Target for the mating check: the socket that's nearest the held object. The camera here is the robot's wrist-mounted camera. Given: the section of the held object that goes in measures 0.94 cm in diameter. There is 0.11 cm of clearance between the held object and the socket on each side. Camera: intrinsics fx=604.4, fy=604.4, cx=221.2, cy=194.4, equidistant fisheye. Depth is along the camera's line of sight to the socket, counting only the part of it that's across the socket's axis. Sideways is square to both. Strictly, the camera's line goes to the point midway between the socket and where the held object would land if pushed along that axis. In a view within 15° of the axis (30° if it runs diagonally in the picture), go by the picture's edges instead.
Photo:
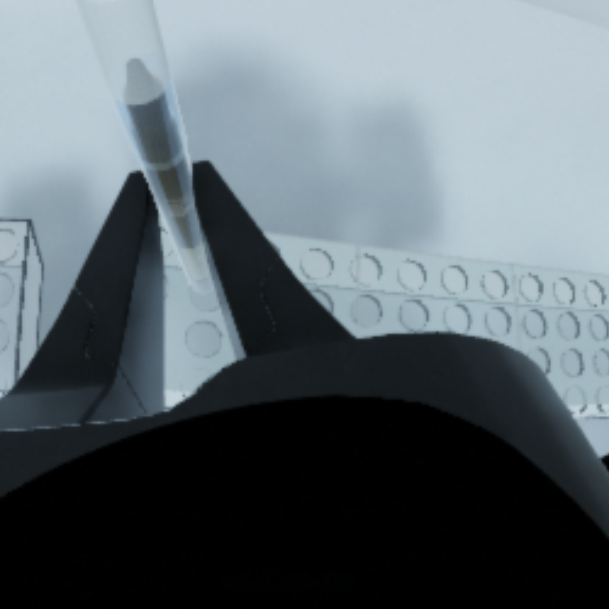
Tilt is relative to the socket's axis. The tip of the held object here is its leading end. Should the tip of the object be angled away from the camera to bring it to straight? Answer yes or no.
no
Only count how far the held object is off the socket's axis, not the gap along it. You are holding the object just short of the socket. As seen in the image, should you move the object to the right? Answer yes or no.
Yes
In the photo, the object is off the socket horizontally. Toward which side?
The left side
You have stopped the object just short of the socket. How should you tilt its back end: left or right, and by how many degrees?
Right, 11°
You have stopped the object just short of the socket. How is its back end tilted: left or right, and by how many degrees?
Left, 11°
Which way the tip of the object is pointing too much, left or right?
It points too much to the right.
